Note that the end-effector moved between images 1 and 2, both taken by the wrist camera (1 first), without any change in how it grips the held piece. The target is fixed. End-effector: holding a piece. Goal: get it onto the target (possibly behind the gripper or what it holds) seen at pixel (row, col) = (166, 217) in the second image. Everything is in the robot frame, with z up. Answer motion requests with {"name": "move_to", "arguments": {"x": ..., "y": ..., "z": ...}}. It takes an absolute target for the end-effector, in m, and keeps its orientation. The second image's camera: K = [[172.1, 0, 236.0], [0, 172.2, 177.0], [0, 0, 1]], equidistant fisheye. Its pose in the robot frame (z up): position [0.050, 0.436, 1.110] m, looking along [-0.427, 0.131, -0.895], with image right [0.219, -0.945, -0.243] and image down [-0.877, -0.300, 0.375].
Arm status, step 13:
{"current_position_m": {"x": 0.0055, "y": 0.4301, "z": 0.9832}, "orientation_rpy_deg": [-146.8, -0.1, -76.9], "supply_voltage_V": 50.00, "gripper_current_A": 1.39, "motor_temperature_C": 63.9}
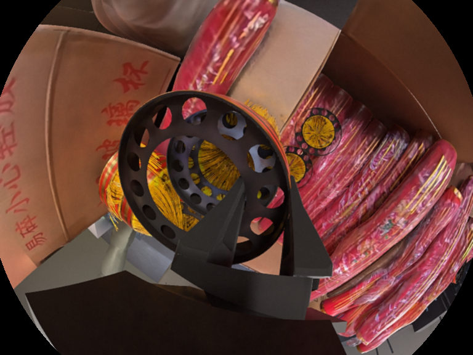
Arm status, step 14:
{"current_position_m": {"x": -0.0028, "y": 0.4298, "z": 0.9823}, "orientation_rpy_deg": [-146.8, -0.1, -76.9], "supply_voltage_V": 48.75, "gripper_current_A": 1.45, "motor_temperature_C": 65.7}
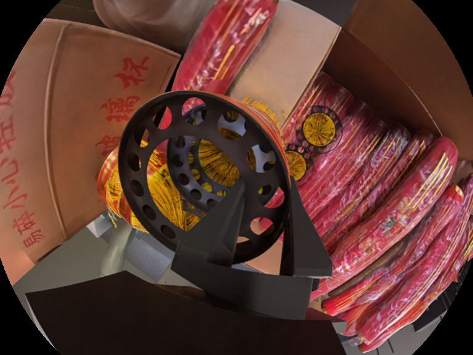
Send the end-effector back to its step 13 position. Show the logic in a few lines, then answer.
Now at {"x": -0.0028, "y": 0.4298, "z": 0.9823}
Move by {"x": 0.0083, "y": 0.0003, "z": 0.0009}
x: -0.0028 + 0.0083 = 0.0055
y: 0.4298 + 0.0003 = 0.4301
z: 0.9823 + 0.0009 = 0.9832
Answer: {"name": "move_to", "arguments": {"x": 0.0055, "y": 0.4301, "z": 0.9832}}

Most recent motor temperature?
65.7 C
